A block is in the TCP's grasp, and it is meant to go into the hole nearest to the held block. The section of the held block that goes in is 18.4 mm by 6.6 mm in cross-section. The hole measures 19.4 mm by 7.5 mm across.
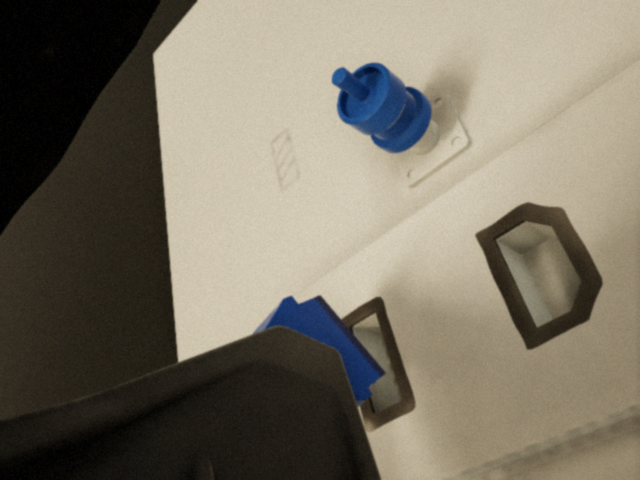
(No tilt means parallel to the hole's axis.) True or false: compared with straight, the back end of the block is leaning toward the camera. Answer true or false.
true
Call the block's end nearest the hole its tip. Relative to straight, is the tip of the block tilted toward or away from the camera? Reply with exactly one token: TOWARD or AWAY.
AWAY
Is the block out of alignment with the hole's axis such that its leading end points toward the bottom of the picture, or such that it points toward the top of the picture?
Up
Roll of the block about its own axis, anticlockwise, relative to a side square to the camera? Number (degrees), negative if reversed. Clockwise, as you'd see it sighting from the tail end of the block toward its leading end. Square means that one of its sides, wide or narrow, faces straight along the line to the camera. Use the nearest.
11
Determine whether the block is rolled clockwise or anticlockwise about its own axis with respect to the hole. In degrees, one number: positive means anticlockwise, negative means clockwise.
11
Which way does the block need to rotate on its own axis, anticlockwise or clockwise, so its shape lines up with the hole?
Clockwise
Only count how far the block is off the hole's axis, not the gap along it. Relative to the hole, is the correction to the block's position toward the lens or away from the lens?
Away from the lens
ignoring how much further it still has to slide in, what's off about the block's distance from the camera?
it's too close
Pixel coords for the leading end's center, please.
(341, 343)
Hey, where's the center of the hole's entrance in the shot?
(373, 361)
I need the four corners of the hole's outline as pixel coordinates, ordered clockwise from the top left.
(348, 326), (375, 309), (402, 400), (372, 415)
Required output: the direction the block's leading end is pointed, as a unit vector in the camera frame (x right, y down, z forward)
[0.51, -0.13, 0.85]
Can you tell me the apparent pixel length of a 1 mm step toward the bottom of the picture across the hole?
5.1
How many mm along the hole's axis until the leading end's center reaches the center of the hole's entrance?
12.7 mm
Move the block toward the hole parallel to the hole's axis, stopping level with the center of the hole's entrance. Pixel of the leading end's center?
(383, 354)
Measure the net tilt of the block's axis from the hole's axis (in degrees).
28 deg
